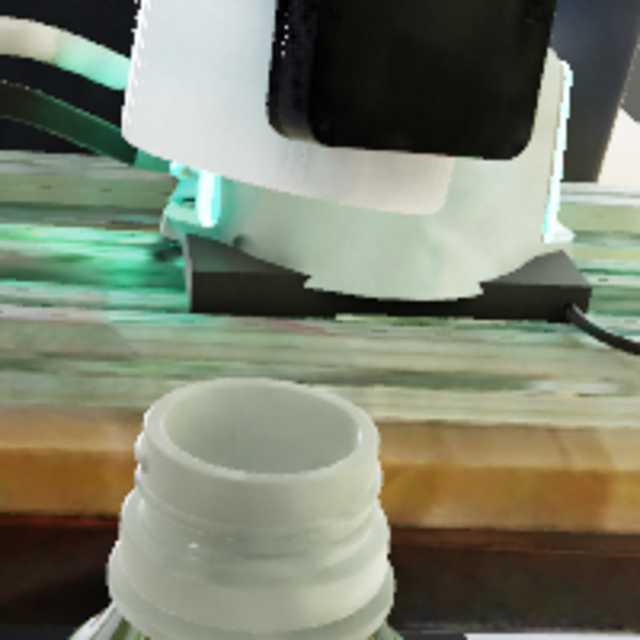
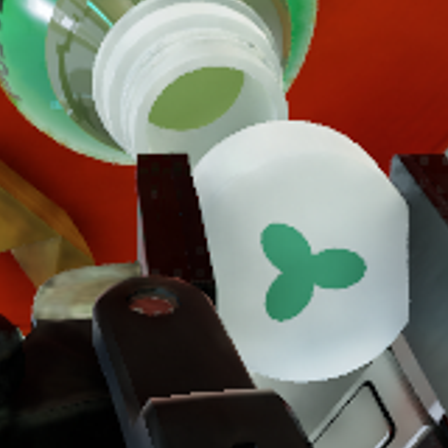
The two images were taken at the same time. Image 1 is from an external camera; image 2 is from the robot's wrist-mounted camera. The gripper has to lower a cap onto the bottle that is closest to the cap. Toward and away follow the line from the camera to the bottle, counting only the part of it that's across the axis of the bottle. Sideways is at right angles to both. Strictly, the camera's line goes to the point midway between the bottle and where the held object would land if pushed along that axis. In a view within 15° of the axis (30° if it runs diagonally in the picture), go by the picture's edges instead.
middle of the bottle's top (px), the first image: [261, 426]
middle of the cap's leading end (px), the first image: [282, 175]
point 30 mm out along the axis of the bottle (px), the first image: [281, 139]
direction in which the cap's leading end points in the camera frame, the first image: [-0.22, 0.90, 0.37]
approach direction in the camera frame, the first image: [-0.09, 0.83, 0.55]
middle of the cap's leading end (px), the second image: [284, 226]
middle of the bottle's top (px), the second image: [211, 128]
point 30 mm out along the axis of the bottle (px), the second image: [260, 227]
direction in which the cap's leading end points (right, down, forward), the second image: [-0.02, -0.11, 0.99]
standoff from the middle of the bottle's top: 27.8 mm
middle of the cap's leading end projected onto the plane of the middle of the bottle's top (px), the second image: [235, 135]
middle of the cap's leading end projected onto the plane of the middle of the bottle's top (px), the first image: [264, 443]
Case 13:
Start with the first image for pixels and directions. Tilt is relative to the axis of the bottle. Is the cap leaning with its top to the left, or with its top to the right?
Top to the right
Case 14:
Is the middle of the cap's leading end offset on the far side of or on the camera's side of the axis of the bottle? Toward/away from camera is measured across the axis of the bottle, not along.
camera's side
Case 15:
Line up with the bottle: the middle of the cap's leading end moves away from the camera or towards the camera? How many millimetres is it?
4.2 mm away
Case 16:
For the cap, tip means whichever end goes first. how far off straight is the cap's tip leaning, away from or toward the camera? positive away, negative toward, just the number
-11°
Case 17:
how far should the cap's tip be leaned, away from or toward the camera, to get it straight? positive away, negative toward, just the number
+11°
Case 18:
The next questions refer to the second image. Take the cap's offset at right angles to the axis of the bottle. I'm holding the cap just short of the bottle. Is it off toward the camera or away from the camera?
It's off away from the camera.
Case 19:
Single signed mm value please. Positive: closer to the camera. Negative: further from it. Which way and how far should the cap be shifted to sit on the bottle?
3.0
